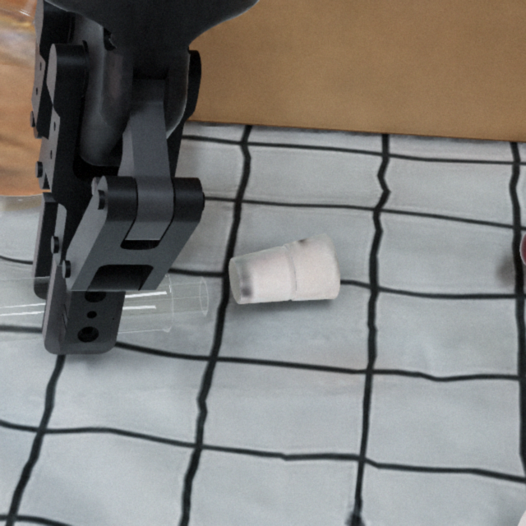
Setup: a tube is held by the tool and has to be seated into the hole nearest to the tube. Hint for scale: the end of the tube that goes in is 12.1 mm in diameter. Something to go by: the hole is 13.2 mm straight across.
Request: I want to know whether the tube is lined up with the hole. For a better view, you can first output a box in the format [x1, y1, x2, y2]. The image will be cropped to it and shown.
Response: [130, 210, 270, 350]
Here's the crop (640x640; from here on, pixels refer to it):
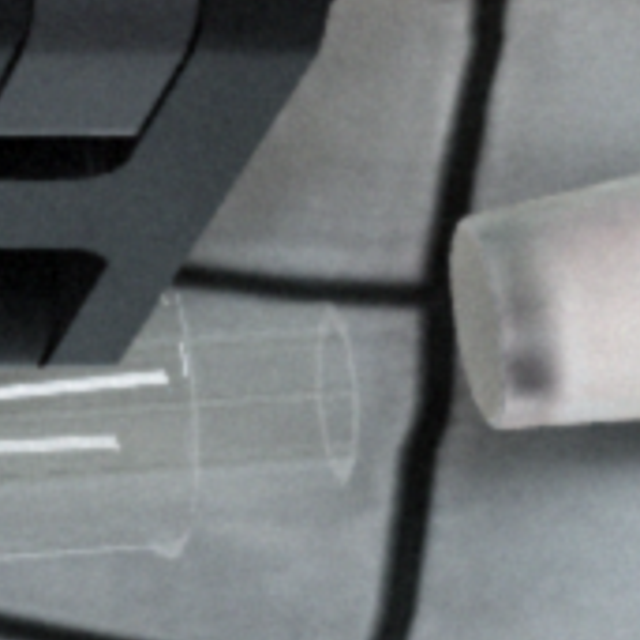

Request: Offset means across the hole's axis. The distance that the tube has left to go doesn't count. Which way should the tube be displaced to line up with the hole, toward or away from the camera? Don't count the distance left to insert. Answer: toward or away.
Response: toward

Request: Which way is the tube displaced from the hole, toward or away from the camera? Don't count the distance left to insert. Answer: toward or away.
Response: away

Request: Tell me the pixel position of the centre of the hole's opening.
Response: [476, 323]

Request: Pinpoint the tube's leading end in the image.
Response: [336, 394]

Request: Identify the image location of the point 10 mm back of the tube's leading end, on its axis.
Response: [196, 404]

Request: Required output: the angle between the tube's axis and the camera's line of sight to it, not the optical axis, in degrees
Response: 77

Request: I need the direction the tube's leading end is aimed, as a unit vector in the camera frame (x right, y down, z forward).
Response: [0.96, -0.07, 0.26]

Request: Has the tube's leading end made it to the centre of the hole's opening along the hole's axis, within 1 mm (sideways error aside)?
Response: no

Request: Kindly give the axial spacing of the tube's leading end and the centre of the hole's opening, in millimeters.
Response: 10.0

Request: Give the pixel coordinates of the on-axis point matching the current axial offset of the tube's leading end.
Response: [337, 346]

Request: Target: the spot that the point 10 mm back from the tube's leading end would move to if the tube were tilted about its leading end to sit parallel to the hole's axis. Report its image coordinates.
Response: [197, 416]

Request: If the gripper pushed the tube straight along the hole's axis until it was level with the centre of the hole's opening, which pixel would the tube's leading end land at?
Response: [475, 371]
